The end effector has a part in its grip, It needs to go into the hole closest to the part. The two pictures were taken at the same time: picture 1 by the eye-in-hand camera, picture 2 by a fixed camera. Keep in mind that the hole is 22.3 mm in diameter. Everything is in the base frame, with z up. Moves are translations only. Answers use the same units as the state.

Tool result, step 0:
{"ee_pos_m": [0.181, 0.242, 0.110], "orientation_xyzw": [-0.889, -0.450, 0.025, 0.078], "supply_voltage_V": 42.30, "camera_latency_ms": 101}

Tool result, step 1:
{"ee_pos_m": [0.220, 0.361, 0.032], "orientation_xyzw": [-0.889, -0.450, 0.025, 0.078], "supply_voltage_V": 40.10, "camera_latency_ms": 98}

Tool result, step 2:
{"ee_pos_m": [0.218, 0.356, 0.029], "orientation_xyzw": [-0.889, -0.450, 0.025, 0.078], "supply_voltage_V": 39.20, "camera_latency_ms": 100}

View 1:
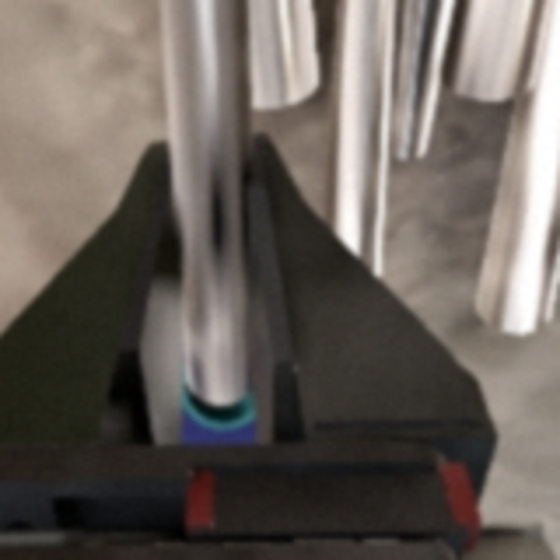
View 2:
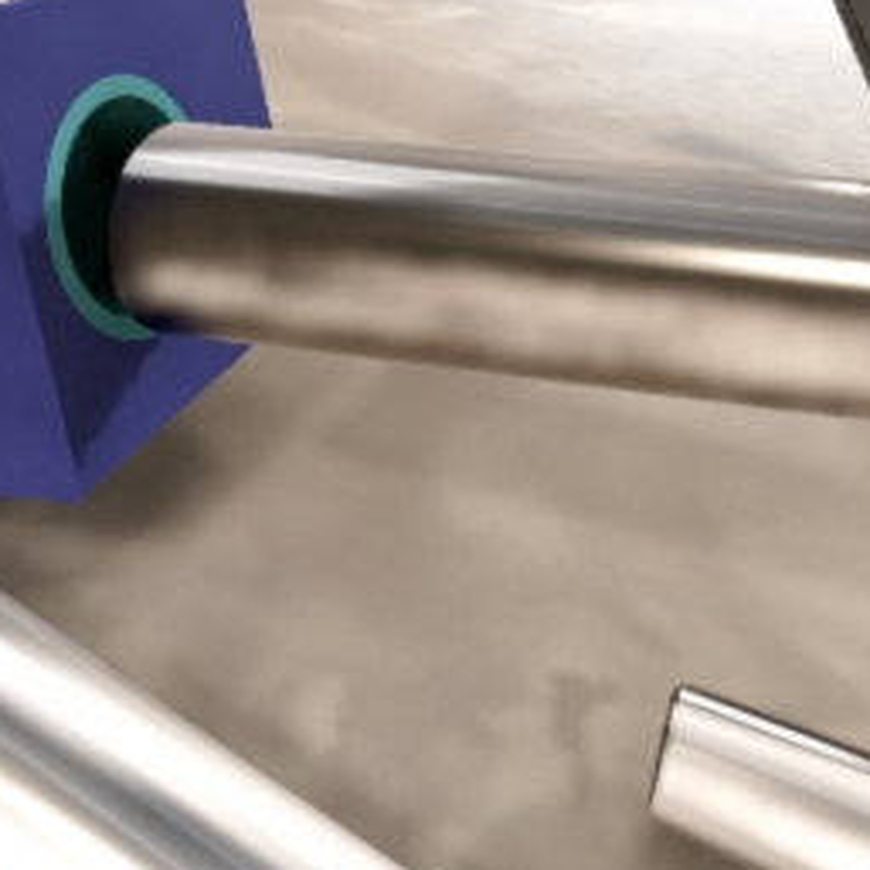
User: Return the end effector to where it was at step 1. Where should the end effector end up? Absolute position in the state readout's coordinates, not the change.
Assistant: [0.220, 0.361, 0.032]
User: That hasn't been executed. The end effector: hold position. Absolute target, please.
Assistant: [0.218, 0.356, 0.029]
